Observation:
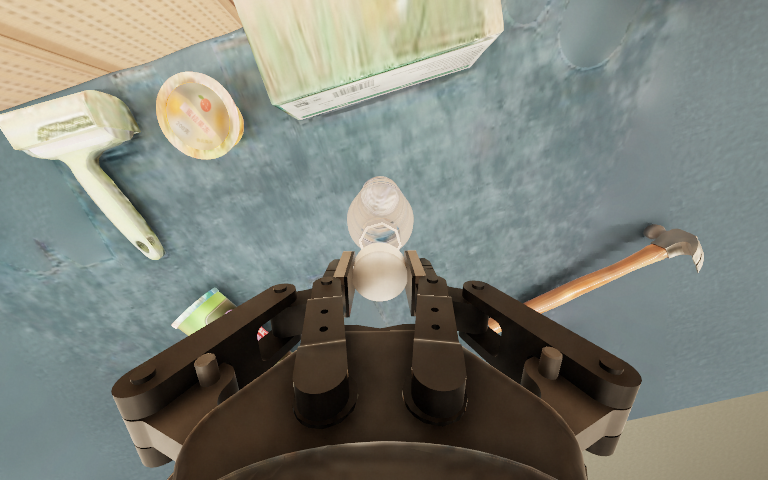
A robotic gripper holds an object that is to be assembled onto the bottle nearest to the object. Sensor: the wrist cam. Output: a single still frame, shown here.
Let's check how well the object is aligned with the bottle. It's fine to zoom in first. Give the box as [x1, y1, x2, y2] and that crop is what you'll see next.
[310, 180, 450, 320]
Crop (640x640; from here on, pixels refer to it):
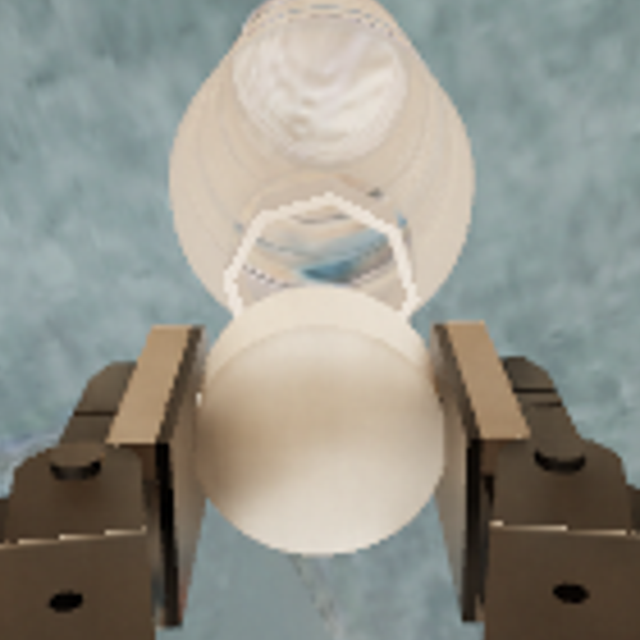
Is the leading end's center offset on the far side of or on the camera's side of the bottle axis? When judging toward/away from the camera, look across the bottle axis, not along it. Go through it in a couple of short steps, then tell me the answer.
Leading end at (319, 397), bottle at (320, 289)
Gap along the axis ≈ 2.4 mm
Pushed straight on, it lands at (319, 390)
Its miss has a component of 101.1 px away from the camera
Scale that way ≈ 7.31 px/mm
Offset = 101.1 / 7.31 = 13.8 mm
So: far side
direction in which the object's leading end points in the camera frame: [-0.01, -0.33, 0.94]
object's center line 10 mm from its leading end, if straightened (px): (319, 428)
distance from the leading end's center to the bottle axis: 13.8 mm
